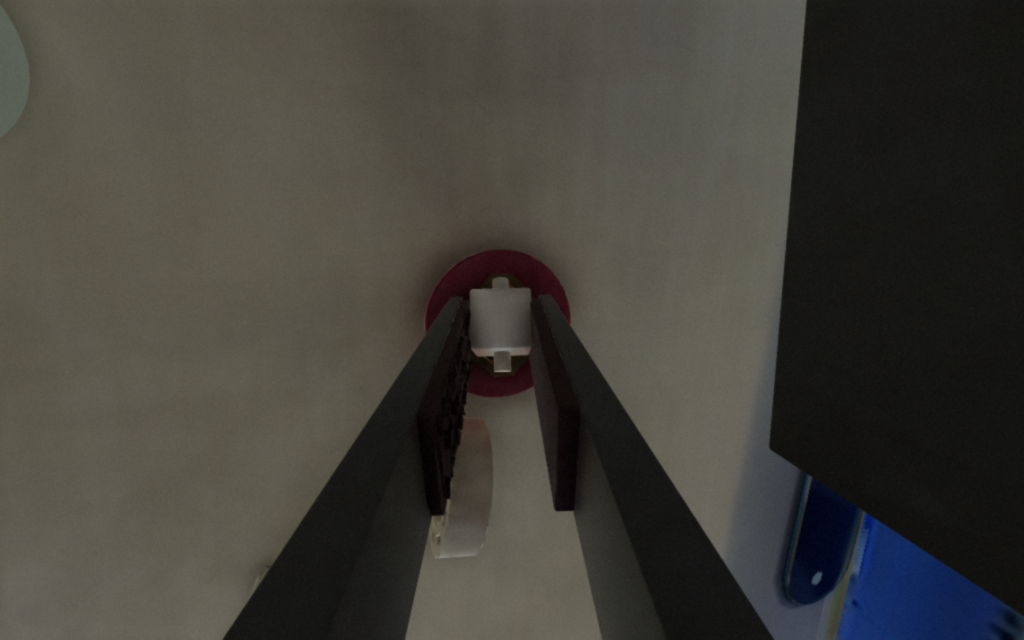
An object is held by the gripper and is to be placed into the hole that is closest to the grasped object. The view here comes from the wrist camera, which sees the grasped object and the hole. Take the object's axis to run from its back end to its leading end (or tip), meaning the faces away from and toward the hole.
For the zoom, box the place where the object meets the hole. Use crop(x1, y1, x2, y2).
crop(420, 260, 600, 440)
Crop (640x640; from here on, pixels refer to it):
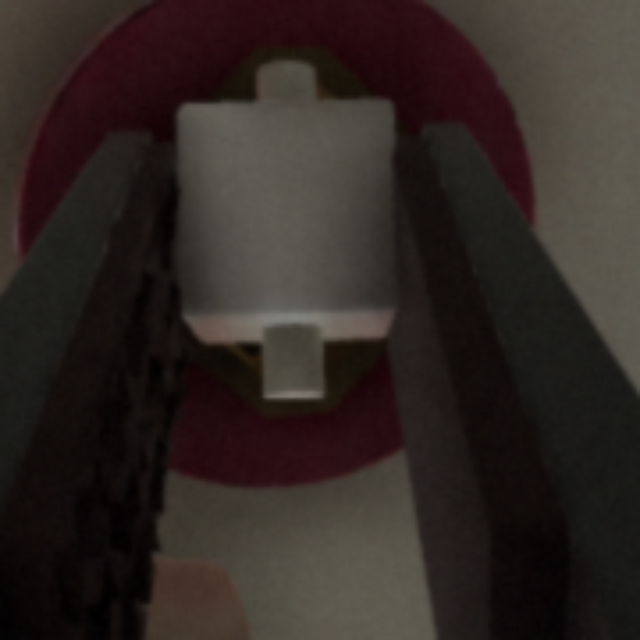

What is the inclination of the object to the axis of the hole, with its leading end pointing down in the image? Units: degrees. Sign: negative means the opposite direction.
23.6

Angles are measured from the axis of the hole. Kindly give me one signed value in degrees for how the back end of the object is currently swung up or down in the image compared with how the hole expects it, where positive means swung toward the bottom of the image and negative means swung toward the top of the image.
-23.6°

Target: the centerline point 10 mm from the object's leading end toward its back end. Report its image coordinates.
[289, 223]

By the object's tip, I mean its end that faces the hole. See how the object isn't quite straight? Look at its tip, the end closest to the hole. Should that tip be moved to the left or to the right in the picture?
Left

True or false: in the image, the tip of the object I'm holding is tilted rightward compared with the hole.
True

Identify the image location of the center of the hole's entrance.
[295, 235]

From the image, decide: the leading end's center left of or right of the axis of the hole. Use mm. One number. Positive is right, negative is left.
-2.2

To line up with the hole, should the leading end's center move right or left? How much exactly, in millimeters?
2.2 mm right

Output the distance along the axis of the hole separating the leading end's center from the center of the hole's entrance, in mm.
6.9

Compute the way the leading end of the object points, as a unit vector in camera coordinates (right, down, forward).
[-0.01, 0.24, 0.97]

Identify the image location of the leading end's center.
[291, 249]
